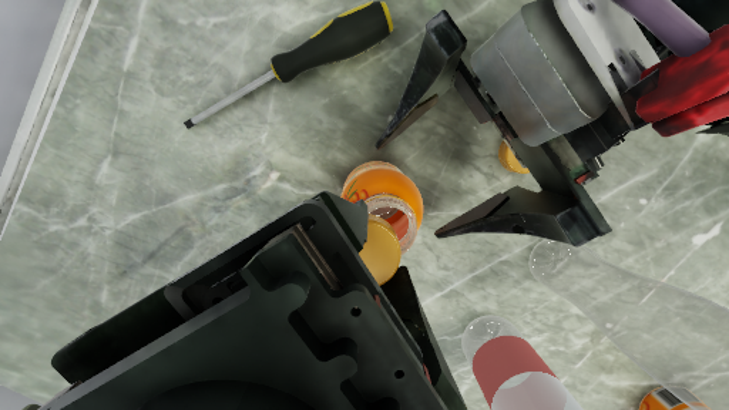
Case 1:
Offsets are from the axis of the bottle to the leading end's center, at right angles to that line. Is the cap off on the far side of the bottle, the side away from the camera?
Yes
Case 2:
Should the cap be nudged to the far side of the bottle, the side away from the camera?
No
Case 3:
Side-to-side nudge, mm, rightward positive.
15 mm
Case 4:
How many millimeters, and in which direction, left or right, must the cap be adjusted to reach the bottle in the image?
15 mm, right
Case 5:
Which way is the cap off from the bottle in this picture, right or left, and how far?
Left, 15 mm
